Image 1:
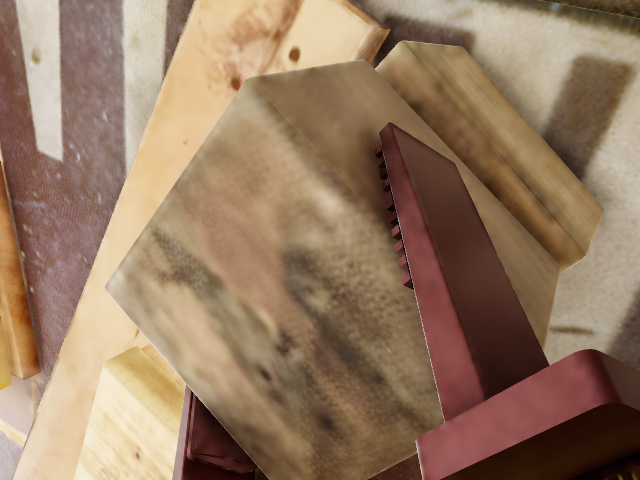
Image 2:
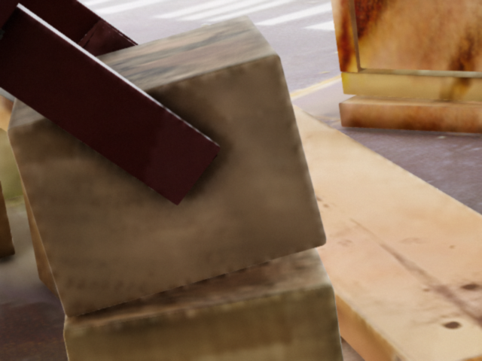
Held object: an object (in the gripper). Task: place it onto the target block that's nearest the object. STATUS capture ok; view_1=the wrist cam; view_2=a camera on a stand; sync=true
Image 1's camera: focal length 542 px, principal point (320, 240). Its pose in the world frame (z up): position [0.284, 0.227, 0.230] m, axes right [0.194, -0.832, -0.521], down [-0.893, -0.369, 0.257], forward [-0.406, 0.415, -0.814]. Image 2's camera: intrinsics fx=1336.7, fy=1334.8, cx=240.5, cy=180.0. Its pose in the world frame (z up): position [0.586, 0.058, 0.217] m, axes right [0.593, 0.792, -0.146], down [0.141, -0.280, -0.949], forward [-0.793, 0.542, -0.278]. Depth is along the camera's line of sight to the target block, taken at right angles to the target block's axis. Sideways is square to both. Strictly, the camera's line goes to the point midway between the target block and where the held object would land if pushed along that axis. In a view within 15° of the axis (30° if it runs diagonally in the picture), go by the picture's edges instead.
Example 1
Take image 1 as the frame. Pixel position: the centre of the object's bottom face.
(373, 240)

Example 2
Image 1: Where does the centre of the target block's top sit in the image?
(393, 225)

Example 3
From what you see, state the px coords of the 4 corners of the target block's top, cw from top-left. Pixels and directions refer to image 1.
(400, 37), (588, 257), (388, 381), (253, 203)

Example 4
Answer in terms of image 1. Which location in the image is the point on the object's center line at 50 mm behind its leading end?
(304, 304)

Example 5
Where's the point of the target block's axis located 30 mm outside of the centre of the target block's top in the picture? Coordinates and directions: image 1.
(352, 249)

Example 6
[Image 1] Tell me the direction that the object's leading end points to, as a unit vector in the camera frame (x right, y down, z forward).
[0.45, -0.34, 0.83]

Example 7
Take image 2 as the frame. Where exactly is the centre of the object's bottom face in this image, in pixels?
(188, 242)

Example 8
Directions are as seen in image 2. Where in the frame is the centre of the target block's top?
(191, 263)

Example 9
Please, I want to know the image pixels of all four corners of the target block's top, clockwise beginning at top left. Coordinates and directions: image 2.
(71, 245), (299, 207), (334, 284), (61, 331)

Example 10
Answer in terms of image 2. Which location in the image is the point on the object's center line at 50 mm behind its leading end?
(149, 106)

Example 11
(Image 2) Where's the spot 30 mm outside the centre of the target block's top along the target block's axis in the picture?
(177, 180)

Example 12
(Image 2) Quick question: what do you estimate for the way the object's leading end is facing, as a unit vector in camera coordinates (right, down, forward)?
[0.25, 0.92, 0.29]

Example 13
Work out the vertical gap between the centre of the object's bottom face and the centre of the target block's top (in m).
0.005 m

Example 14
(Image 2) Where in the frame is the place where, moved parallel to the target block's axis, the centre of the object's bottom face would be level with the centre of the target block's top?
(191, 257)

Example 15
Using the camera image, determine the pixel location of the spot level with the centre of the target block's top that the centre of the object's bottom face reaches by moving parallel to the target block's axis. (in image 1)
(380, 236)

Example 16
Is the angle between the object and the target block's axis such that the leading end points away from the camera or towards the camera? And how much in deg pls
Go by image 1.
away, 1°

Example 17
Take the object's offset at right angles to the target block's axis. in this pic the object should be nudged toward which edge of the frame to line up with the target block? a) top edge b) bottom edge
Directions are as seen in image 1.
a

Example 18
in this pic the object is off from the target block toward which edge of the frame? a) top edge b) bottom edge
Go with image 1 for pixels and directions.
b

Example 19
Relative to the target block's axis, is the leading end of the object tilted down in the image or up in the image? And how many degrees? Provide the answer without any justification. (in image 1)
up, 6°

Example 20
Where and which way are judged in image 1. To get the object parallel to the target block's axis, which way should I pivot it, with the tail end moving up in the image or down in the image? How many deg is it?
up, 6°

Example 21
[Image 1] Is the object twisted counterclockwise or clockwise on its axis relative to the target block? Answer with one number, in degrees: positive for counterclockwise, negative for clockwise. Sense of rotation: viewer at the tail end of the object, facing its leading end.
1

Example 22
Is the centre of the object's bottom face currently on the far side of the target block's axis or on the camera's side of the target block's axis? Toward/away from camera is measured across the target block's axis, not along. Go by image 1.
far side
